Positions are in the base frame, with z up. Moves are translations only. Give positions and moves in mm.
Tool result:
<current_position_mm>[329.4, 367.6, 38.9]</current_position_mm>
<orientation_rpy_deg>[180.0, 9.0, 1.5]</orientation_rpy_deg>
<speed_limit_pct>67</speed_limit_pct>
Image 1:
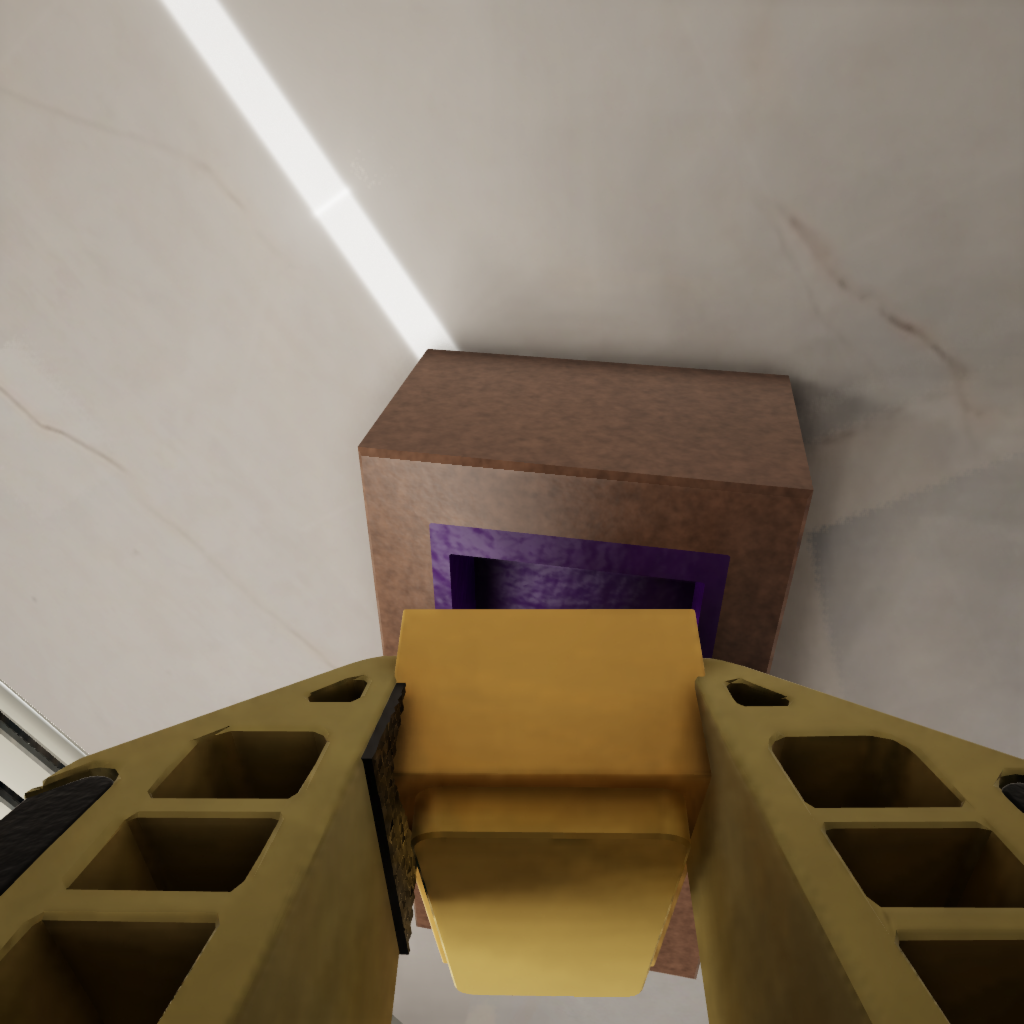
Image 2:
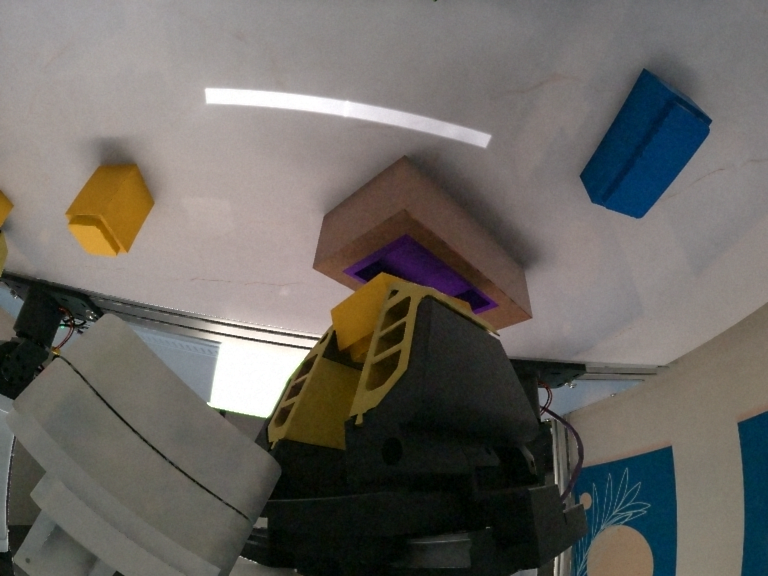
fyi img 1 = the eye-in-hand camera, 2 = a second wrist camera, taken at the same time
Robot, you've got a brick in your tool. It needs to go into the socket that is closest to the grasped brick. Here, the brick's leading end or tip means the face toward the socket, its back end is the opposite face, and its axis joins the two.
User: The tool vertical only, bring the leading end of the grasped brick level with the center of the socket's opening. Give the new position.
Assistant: [329.4, 367.6, 23.6]
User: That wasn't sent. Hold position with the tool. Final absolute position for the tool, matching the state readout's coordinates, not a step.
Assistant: [329.4, 367.6, 38.9]
